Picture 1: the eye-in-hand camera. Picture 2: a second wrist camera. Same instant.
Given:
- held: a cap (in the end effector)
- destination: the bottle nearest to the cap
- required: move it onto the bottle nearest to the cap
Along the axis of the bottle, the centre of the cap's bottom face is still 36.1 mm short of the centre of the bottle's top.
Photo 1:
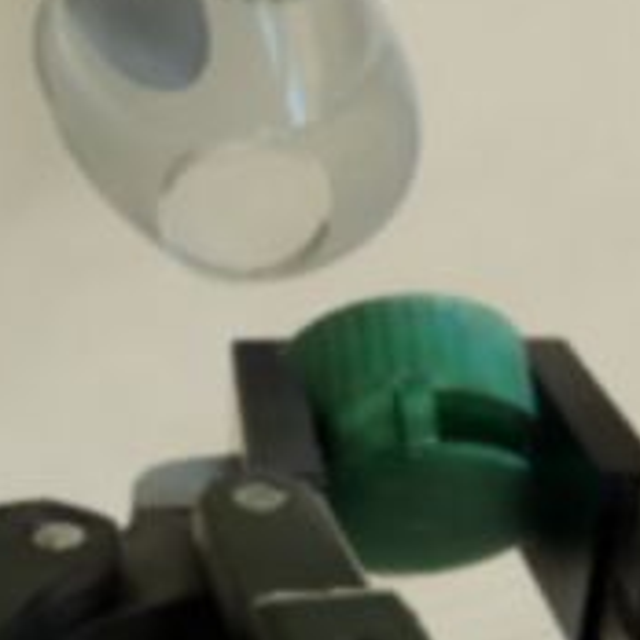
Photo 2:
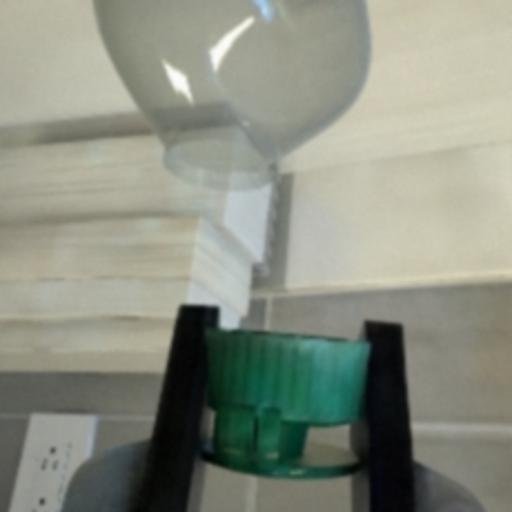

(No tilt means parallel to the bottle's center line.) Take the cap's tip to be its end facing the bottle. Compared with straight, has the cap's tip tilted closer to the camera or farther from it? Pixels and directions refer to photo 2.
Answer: Closer to the camera.

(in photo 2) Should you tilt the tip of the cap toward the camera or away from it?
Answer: away

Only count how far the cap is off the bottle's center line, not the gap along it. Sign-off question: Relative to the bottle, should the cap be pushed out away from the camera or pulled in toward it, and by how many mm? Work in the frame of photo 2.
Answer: Out away from the camera, 1 mm

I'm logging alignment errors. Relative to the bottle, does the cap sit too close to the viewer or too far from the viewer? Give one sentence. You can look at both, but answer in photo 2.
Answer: It sits too close to the viewer.
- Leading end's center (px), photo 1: (396, 368)
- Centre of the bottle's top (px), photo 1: (243, 202)
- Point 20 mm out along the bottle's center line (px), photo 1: (253, 290)
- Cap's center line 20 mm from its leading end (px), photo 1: (417, 516)
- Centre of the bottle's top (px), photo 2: (222, 148)
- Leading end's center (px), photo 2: (287, 334)
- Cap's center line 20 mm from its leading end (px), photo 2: (278, 455)
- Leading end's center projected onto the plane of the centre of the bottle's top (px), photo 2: (300, 153)
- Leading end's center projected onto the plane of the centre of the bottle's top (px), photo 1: (357, 198)

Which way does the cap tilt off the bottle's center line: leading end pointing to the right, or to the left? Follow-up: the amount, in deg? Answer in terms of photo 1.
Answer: Right, 2.8°
